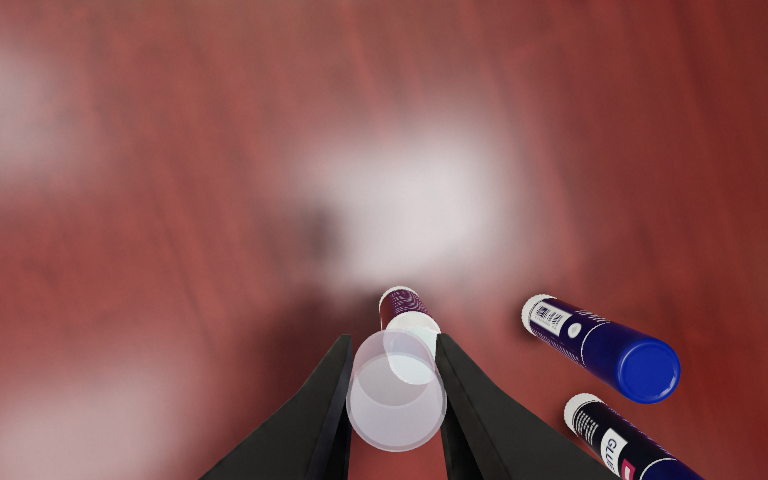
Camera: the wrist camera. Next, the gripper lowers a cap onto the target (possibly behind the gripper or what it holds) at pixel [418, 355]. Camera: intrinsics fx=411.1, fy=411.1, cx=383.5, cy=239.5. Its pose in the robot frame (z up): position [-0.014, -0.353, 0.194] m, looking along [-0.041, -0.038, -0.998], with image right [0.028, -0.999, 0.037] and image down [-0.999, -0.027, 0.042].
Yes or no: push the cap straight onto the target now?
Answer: No. Shift the cap 9 mm right and 7 mm farther from the camera. Then guide it straight on.
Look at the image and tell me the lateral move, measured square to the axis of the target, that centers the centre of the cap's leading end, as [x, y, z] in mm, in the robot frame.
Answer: [-4.1, -10.7, 0.0]
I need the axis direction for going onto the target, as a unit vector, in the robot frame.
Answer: [0.00, 0.00, -1.00]
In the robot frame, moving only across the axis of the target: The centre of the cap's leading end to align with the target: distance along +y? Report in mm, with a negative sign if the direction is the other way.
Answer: -11
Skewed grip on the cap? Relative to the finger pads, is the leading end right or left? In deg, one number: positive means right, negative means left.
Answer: 0
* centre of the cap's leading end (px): (393, 368)
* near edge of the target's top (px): (410, 326)
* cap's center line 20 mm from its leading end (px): (396, 395)
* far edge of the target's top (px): (426, 384)
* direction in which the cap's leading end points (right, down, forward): [0.00, -0.03, 1.00]
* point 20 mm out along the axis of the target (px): (425, 375)
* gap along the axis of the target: 26 mm
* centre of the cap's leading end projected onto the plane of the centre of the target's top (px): (389, 344)
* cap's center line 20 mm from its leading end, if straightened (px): (398, 396)
